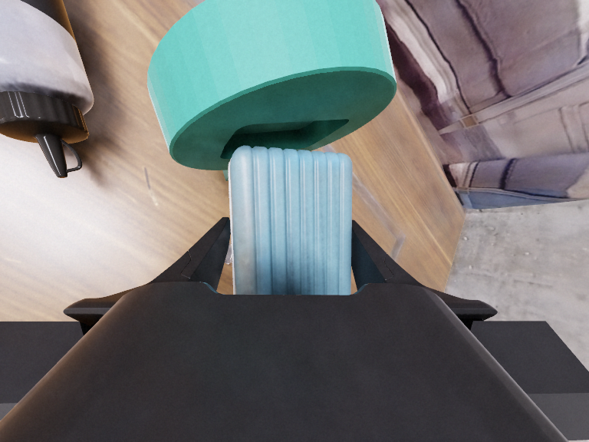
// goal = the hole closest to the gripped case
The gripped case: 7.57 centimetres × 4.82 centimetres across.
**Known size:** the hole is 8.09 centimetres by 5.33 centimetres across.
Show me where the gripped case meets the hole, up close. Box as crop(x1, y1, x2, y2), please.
crop(120, 60, 410, 350)
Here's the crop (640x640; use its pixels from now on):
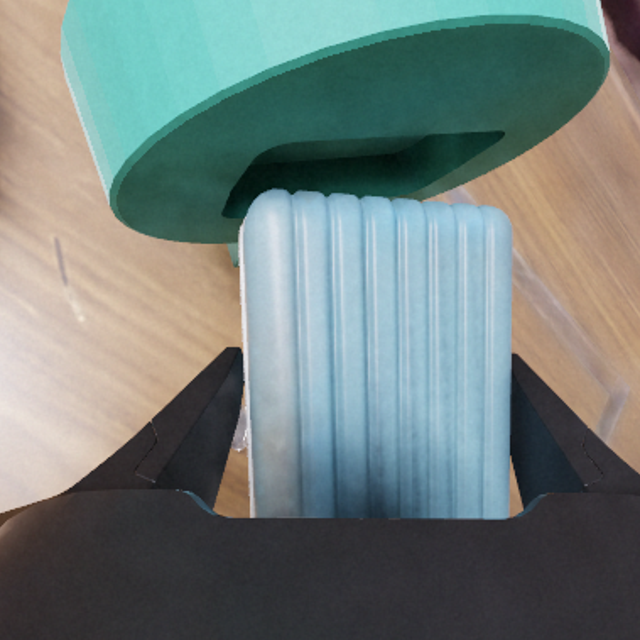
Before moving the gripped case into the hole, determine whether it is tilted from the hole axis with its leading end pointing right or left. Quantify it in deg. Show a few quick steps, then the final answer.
Leading end at (370, 209)
50 mm back along its center line: (373, 375)
If it were straight, that would be at (414, 368)
The difference has a component of 41.0 px left
At about 3.21 px/mm, that's 41.0 / 3.21 = 12.8 mm
Its back end leans asin(12.8 / 50) = 15° that way, so its leading end points right
=> Right, 15°
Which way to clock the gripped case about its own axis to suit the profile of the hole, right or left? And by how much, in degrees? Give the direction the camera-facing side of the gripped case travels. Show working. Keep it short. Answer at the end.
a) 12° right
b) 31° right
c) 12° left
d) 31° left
Across its leading end, its midline runs from (259, 201) to (464, 215)
Matched to the hole, that would run from (264, 195) to (452, 220)
So it's rolled about 12° left
=> a
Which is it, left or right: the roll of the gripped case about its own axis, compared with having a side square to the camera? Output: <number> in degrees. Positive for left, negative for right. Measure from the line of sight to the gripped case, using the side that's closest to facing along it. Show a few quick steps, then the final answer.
Across its leading end, its midline runs from (259, 201) to (464, 215)
Square to the camera, that would run from (263, 210) to (476, 208)
So it's rolled about 18° right
=> -18
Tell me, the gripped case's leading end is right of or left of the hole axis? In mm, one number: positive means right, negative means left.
-0.5
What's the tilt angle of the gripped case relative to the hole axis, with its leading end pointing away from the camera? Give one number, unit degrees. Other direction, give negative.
2
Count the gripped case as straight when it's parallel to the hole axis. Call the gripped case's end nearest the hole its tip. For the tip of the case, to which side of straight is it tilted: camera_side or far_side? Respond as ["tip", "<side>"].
["tip", "far_side"]
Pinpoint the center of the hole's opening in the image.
(363, 176)
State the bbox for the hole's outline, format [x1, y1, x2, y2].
[213, 129, 519, 221]
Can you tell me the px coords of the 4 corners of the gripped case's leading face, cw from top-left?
(264, 181), (498, 200), (438, 227), (256, 216)
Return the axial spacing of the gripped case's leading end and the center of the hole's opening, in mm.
10.5 mm
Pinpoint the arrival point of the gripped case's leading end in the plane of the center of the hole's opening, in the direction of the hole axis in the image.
(360, 174)
